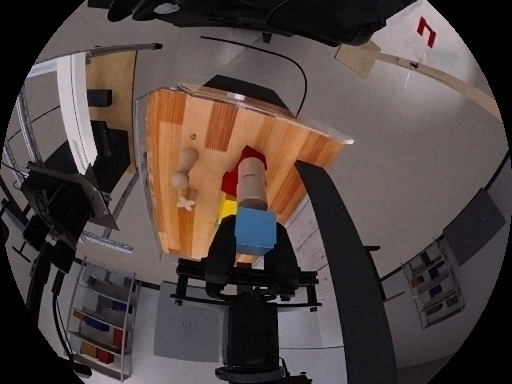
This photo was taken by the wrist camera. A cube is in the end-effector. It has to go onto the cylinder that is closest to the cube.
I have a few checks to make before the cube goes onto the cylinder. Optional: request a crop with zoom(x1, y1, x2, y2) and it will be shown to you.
zoom(190, 170, 300, 280)
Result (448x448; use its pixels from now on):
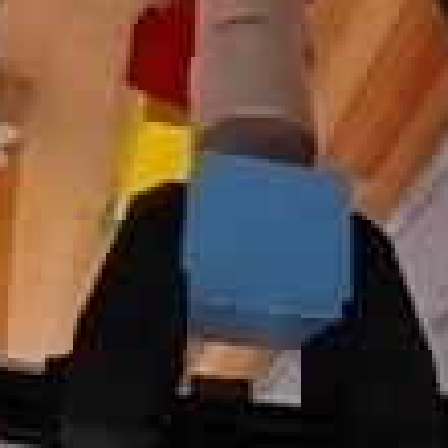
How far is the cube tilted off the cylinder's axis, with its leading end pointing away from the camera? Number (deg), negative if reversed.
-12
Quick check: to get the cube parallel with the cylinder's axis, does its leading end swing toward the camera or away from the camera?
away
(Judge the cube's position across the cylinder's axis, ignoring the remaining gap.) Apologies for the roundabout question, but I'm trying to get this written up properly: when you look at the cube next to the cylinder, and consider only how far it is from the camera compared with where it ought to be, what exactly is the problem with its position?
It's too close to the camera
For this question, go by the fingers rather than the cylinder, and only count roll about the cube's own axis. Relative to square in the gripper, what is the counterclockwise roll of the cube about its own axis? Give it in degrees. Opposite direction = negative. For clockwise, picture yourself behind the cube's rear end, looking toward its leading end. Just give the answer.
-1
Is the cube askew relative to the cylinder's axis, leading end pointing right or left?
right
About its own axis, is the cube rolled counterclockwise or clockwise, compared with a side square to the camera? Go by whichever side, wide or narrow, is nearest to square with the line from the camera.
clockwise
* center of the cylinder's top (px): (254, 158)
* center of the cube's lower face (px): (256, 192)
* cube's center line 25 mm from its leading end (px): (249, 311)
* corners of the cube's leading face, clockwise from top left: (195, 147), (350, 173), (306, 228), (174, 208)
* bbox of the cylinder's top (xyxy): [190, 113, 318, 197]
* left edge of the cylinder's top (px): (190, 161)
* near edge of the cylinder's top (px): (251, 113)
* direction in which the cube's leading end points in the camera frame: [0.05, -0.83, 0.55]
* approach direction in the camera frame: [-0.06, -0.70, 0.72]
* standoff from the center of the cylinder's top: 13.8 mm
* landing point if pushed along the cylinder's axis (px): (253, 141)
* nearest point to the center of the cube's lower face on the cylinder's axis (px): (257, 208)
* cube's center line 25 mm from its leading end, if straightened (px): (263, 300)
